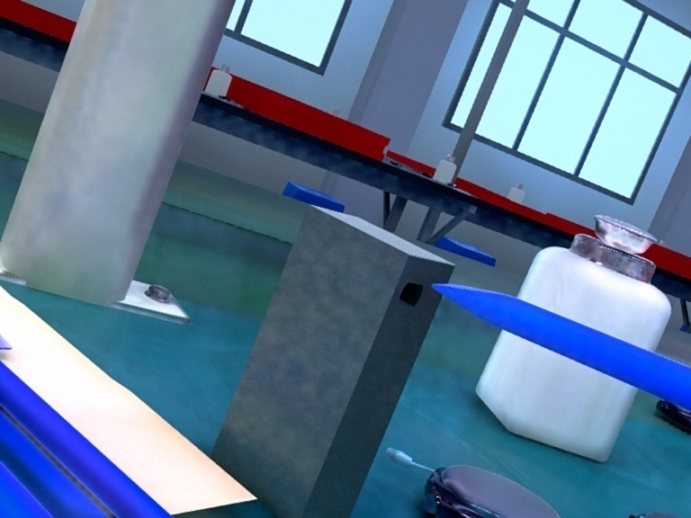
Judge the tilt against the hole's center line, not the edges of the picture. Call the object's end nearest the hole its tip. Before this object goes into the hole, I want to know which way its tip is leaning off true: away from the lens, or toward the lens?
Away from the lens
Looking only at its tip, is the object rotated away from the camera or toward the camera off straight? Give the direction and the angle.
Away from the camera, 4°
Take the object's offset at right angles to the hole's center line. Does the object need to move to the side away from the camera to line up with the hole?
Yes
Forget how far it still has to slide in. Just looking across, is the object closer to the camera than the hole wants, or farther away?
closer
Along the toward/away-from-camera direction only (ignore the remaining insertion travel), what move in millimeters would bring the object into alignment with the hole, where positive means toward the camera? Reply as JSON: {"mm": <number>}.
{"mm": -2.9}
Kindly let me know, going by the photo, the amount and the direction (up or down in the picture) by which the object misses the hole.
Up, 5.8 mm
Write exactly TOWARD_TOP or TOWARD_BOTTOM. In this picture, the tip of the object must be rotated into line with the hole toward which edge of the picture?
TOWARD_TOP
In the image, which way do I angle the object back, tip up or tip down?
Tip up
